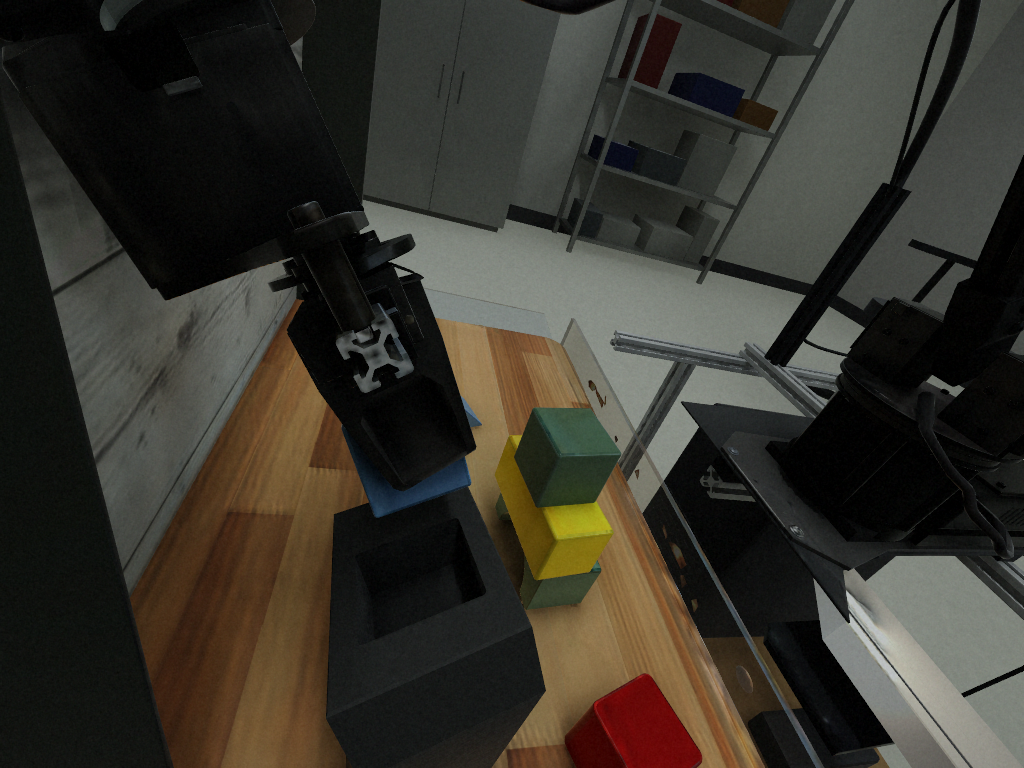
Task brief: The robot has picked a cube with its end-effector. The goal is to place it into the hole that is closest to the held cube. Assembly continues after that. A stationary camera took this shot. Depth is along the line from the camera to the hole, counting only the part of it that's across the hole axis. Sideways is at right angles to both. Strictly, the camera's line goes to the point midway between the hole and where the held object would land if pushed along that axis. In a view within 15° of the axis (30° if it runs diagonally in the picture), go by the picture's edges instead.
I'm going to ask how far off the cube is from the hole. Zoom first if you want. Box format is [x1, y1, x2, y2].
[260, 430, 550, 720]
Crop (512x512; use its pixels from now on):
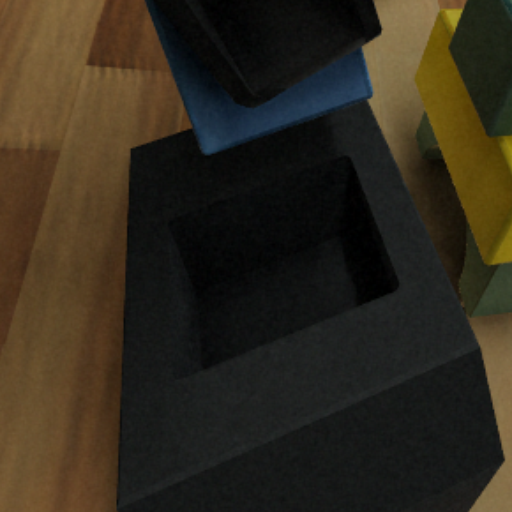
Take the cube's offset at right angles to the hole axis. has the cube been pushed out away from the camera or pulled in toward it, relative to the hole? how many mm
pushed out away from the camera, 17.2 mm
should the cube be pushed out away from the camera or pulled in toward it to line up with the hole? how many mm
pulled in toward the camera, 17.2 mm
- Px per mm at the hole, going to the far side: 4.3
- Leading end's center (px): (280, 84)
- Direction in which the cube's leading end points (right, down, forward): [0.18, 0.91, 0.38]
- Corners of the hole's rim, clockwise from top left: (167, 220), (350, 153), (401, 288), (172, 383)
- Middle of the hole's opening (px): (274, 251)
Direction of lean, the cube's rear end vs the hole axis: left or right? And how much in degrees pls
0°
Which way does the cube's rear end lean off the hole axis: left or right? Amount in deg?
0°
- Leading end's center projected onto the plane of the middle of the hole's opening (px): (305, 168)
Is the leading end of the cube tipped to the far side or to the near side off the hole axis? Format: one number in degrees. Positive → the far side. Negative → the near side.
-1
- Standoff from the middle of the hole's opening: 19.2 mm
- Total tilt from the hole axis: 1°
